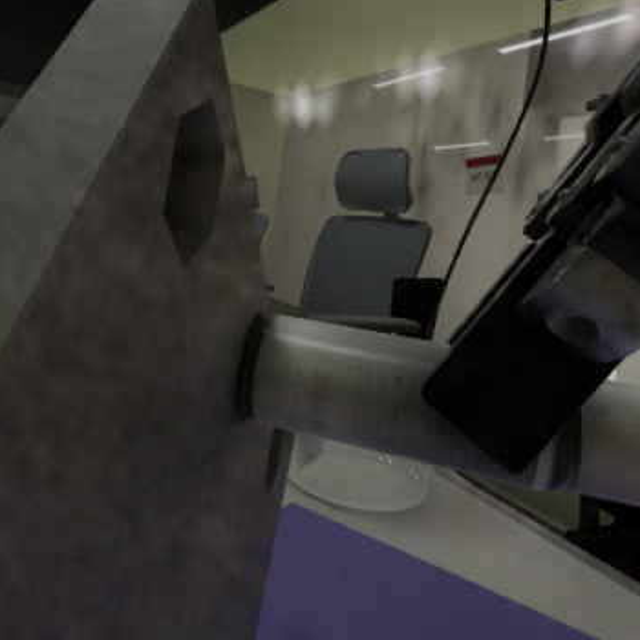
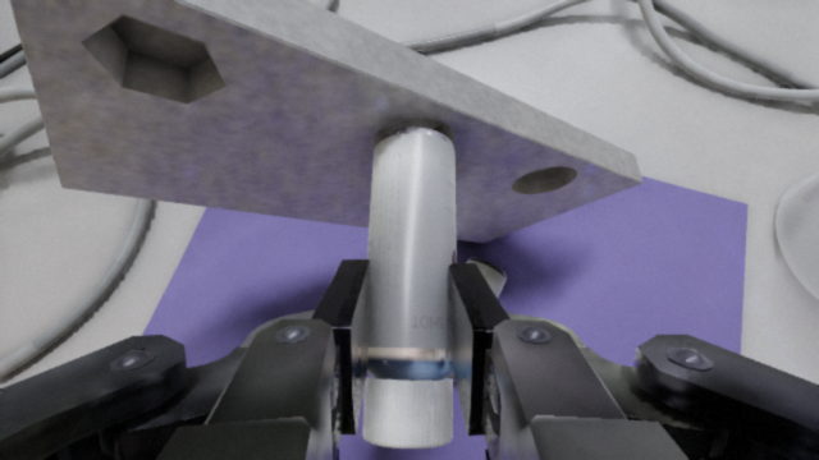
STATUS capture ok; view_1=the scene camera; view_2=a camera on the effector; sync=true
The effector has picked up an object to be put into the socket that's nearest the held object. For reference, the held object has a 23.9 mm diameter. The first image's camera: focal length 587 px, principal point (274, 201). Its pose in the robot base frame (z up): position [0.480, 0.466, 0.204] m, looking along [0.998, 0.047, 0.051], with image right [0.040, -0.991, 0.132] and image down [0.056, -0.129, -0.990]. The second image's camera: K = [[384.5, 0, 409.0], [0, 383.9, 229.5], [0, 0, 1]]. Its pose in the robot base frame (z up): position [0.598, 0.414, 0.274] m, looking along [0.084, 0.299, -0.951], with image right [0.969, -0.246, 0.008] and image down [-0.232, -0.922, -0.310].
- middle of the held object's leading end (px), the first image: (259, 365)
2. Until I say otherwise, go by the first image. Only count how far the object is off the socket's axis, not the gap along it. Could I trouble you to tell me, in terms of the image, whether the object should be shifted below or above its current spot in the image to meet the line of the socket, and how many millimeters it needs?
Below, 1 mm
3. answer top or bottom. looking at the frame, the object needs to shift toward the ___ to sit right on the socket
bottom
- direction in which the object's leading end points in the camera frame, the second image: [0.03, -0.95, 0.31]
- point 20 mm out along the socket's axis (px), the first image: (338, 382)
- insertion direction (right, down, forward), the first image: [-0.97, -0.12, 0.21]
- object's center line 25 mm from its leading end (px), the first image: (368, 388)
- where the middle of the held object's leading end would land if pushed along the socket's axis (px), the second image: (413, 141)
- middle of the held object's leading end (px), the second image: (414, 146)
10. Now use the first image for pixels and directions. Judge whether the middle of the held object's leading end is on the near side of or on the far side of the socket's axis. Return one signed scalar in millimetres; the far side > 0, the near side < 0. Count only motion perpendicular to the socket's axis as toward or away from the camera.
0
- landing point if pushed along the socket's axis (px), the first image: (251, 363)
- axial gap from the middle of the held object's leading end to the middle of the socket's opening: 2 mm
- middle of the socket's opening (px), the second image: (413, 142)
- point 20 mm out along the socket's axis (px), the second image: (419, 203)
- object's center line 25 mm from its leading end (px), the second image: (412, 226)
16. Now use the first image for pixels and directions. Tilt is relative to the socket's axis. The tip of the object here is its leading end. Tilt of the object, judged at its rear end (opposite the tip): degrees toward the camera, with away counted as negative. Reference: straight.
6°
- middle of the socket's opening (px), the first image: (250, 366)
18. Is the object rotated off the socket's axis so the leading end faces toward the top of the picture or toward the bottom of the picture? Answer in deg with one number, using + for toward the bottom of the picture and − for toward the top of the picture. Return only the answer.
-1
